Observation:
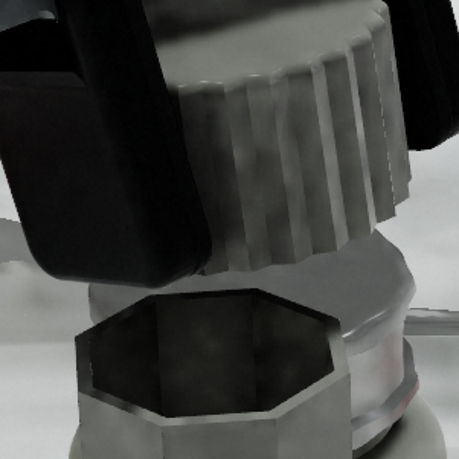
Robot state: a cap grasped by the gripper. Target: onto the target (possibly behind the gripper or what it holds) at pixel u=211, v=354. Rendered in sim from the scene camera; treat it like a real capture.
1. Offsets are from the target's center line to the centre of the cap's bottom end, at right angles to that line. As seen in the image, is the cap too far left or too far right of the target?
Too far right

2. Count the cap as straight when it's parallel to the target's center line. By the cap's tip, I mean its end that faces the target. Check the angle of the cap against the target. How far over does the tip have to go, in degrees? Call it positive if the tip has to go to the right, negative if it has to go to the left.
-6°

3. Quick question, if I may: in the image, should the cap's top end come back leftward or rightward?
It should come back 6° rightward.

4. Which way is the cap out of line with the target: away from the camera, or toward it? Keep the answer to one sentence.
It is out of line away from the camera.

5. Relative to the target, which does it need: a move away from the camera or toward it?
toward

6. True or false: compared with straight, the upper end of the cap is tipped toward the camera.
False

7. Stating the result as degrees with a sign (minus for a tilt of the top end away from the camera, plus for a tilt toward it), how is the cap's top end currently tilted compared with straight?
-3°

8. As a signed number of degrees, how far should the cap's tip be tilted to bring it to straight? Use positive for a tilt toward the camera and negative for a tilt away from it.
-3°
